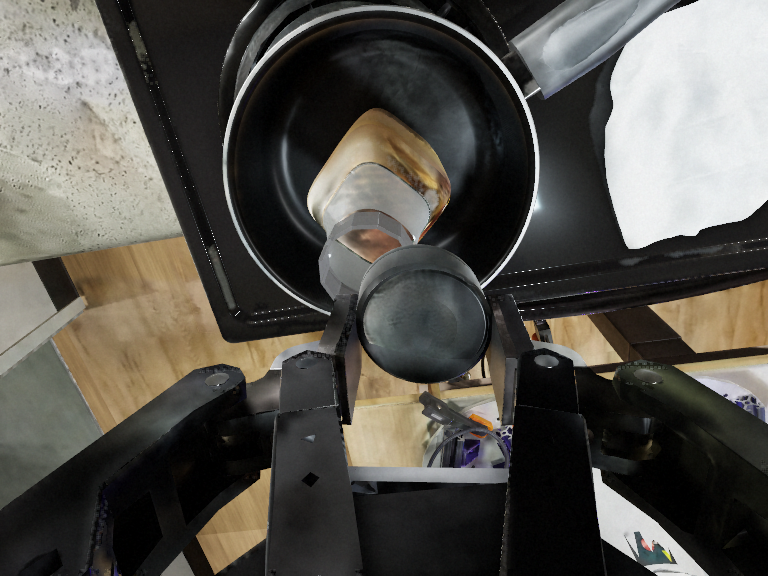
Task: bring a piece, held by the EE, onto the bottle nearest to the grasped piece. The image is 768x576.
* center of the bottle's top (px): (366, 271)
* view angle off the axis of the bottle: 24°
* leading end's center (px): (420, 301)
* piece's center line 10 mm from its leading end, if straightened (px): (422, 316)

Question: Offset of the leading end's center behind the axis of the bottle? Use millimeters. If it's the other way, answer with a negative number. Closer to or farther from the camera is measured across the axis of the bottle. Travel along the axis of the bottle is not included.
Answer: 2.7

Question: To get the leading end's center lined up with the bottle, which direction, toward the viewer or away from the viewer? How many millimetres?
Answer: toward, 2.7 mm
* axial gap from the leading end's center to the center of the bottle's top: 17.7 mm
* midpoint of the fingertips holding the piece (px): (422, 321)

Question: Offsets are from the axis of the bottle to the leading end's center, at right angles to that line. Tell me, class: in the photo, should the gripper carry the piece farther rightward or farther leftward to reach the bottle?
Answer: It should carry it farther leftward.

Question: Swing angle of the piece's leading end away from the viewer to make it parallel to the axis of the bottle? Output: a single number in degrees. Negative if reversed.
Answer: -4

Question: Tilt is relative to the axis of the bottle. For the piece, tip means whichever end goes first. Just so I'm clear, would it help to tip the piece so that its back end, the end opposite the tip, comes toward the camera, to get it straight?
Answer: No
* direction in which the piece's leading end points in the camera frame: [0.04, -0.36, 0.93]
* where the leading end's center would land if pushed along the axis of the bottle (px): (418, 278)
